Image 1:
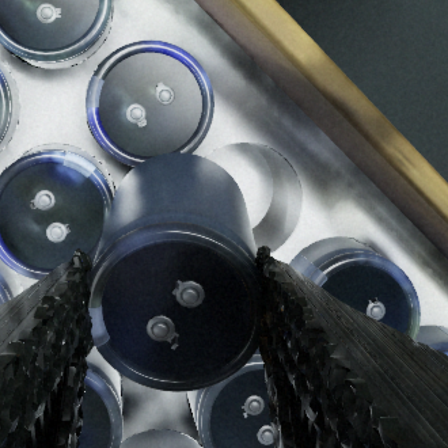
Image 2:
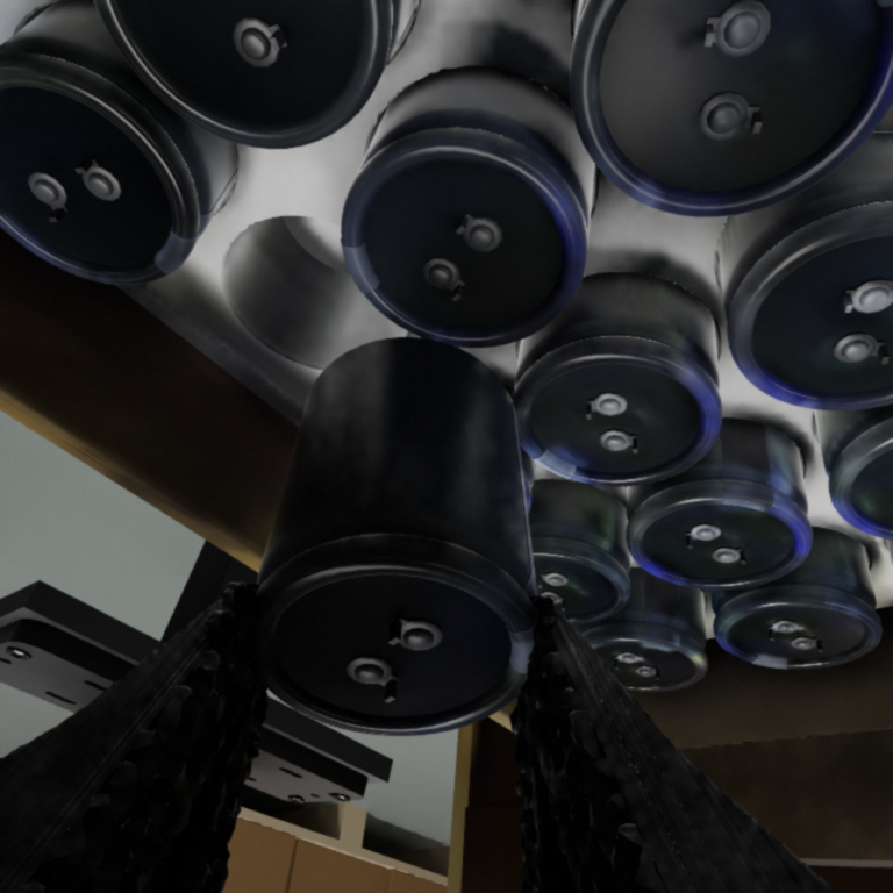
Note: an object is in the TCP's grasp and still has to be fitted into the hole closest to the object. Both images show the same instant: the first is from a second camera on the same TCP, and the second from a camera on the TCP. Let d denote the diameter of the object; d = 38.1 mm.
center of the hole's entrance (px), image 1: (244, 202)
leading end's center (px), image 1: (178, 215)
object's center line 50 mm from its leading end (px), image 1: (174, 314)
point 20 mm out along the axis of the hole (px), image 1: (259, 213)
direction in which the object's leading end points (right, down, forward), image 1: [0.06, -0.24, 0.97]
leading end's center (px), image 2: (410, 425)
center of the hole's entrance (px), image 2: (316, 301)
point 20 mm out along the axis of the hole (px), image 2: (286, 369)
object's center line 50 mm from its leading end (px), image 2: (393, 660)
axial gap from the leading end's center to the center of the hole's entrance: 27.4 mm
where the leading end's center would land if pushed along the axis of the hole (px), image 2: (437, 326)
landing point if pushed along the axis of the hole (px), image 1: (167, 200)
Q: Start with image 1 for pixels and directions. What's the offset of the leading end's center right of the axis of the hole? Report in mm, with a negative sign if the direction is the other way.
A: -25.4
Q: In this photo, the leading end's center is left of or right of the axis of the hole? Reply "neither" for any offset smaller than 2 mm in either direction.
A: left
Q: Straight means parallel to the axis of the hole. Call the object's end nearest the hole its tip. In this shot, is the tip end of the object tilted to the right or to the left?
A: It's tilted to the right.
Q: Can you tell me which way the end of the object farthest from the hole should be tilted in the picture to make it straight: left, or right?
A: Right
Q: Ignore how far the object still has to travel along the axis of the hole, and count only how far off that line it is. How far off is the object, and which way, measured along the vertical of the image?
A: 1.0 mm toward the top
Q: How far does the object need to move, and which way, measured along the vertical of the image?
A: 1.0 mm toward the bottom
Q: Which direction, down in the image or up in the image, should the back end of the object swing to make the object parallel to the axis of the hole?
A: up
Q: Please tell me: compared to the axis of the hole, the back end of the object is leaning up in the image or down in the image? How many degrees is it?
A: down, 13°
